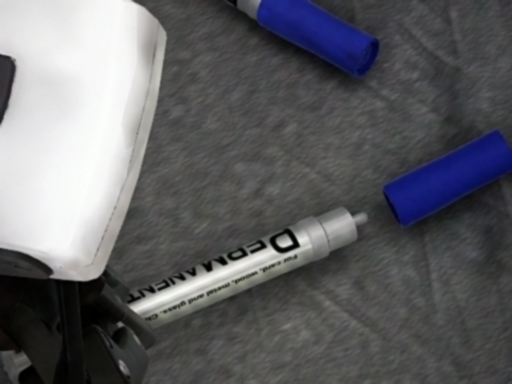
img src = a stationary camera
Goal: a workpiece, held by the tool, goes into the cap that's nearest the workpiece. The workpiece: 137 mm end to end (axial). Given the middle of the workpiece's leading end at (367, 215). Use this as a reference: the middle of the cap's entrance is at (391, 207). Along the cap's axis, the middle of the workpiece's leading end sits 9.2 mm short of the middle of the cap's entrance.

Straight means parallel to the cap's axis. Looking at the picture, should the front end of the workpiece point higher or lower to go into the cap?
higher

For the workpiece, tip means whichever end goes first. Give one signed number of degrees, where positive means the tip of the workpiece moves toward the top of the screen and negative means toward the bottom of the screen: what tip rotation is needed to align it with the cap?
4

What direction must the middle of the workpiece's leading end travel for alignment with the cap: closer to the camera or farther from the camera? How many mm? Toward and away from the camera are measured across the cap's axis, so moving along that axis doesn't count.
Can't tell exactly from this view: probably between 6 mm closer and 11 mm farther. A closer look or another angle would help.

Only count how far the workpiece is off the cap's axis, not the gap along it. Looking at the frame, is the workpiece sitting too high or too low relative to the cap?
Too high

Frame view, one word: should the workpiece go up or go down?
down

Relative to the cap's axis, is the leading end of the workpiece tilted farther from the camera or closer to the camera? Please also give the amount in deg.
Farther, 16 degrees

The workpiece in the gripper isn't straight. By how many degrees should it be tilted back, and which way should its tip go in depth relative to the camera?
16°, tip toward the camera
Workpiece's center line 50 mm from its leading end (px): (240, 269)
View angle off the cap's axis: 85 degrees
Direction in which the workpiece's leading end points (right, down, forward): [0.88, -0.36, 0.30]
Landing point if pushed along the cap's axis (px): (390, 203)
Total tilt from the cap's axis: 17 degrees
